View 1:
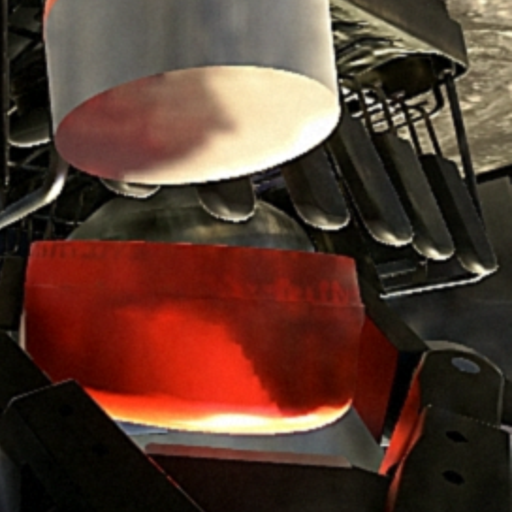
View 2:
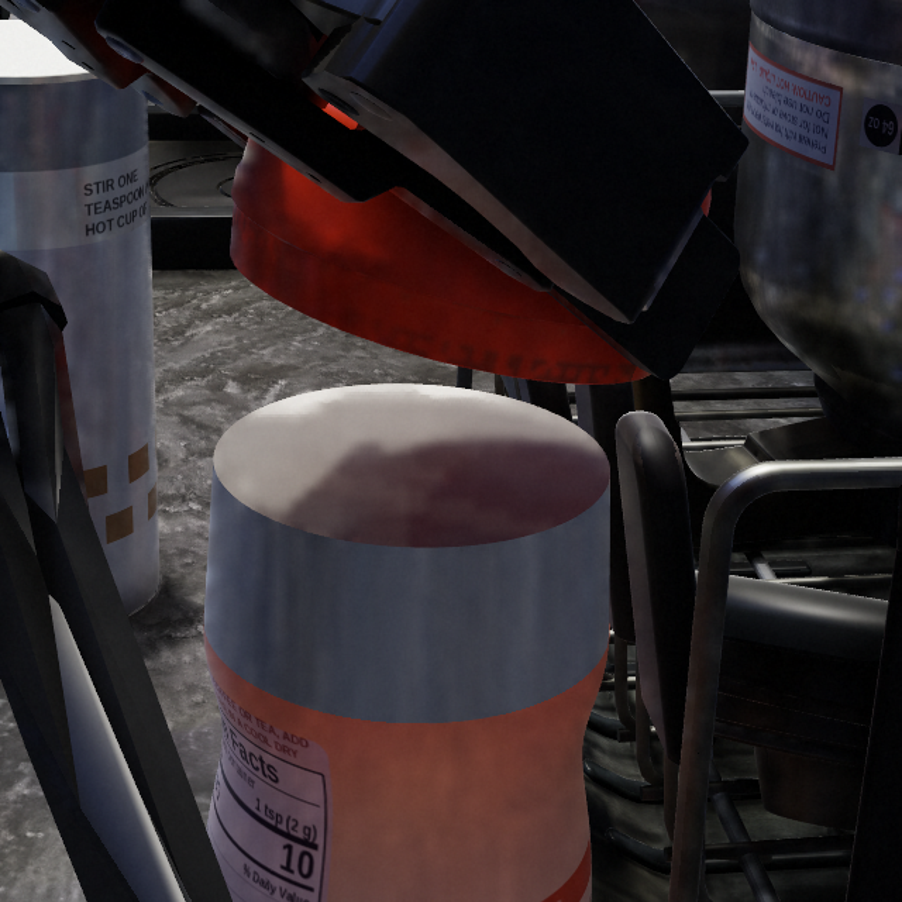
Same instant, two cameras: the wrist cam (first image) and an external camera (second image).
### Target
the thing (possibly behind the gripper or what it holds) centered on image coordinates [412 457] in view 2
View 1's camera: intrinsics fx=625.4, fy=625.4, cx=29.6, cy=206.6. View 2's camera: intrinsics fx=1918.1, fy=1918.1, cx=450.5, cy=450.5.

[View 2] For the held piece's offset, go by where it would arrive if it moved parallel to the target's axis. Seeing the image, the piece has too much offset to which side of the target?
The right
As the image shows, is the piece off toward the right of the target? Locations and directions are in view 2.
Yes
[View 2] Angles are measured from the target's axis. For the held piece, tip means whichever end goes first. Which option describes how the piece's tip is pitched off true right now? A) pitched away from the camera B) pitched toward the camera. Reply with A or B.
B
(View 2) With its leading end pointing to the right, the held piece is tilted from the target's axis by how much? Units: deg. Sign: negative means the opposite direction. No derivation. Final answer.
-12
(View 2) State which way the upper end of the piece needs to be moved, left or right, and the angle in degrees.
Left, 12 degrees
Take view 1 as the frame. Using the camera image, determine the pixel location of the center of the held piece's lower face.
x=183, y=251
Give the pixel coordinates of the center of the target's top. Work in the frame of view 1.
x=190, y=137
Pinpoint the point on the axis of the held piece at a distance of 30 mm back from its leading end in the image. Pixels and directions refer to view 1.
x=179, y=381
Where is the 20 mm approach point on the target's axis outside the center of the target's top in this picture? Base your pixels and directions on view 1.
x=197, y=215
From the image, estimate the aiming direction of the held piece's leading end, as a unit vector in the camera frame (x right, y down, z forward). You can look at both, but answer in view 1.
[0.06, -0.99, 0.10]
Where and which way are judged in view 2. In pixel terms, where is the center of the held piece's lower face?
x=447, y=302
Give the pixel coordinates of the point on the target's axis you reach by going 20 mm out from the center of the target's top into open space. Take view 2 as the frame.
x=416, y=345
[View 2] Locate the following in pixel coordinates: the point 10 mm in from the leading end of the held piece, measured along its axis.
x=462, y=244
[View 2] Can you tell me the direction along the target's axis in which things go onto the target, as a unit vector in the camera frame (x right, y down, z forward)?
[-0.04, 0.91, 0.41]
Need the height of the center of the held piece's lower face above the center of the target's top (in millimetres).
28 mm
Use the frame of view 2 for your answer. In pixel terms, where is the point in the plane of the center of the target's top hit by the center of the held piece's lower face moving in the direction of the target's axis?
x=441, y=458
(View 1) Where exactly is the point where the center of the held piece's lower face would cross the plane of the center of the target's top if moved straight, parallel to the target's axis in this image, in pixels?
x=174, y=144
